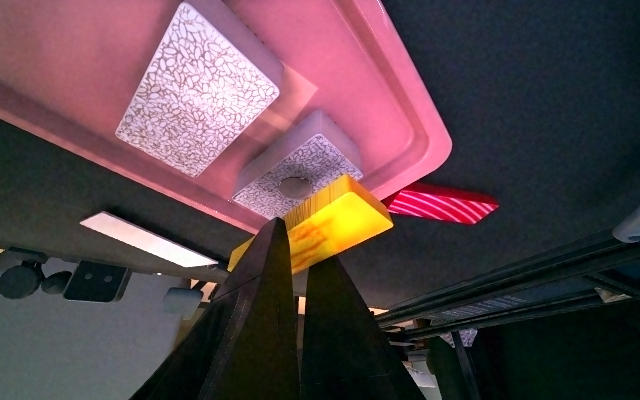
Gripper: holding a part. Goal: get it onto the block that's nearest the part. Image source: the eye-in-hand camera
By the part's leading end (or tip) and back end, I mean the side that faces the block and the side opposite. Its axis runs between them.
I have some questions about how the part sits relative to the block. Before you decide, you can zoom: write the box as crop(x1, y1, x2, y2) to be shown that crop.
crop(170, 80, 480, 390)
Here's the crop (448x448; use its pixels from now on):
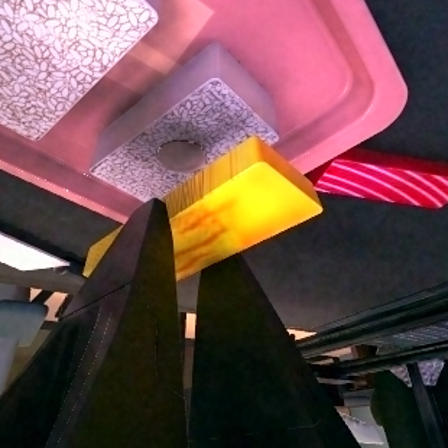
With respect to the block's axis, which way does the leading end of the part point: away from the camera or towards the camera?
Away
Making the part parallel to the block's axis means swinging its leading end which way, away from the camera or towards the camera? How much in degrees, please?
Towards, 5 degrees
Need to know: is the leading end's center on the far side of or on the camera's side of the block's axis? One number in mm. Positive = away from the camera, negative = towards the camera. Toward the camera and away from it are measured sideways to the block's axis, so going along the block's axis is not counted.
-6
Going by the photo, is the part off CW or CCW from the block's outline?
It's off 3° CCW.
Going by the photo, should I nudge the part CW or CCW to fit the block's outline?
Nudge it 3° CW.
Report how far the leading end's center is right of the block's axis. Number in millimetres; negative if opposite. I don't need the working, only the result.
4
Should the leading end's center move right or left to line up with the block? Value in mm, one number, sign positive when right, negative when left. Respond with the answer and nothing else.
-4
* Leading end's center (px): (188, 218)
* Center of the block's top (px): (179, 157)
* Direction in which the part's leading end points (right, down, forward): [0.00, -0.73, 0.68]
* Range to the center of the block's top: 13.1 cm
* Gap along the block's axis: 30 mm
